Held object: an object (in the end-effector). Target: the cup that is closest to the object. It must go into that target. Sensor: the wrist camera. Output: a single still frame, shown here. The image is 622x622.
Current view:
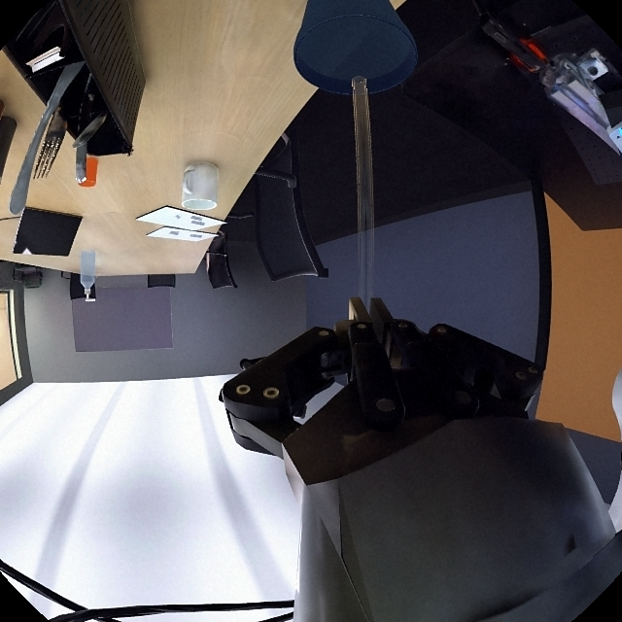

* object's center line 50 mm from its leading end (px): [363, 141]
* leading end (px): [358, 79]
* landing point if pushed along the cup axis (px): [356, 63]
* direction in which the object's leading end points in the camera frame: [-0.01, -0.98, -0.20]

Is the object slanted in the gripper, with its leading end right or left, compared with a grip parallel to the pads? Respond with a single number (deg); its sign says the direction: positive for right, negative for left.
0

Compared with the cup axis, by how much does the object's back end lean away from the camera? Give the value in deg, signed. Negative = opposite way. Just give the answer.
+8

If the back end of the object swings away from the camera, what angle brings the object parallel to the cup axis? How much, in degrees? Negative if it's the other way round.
-8

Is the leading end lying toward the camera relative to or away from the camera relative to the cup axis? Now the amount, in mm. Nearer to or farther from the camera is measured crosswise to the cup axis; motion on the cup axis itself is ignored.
away, 3.7 mm

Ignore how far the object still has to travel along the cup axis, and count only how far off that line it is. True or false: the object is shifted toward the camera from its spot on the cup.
False
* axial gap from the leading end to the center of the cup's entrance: 17.0 mm
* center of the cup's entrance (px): [356, 60]
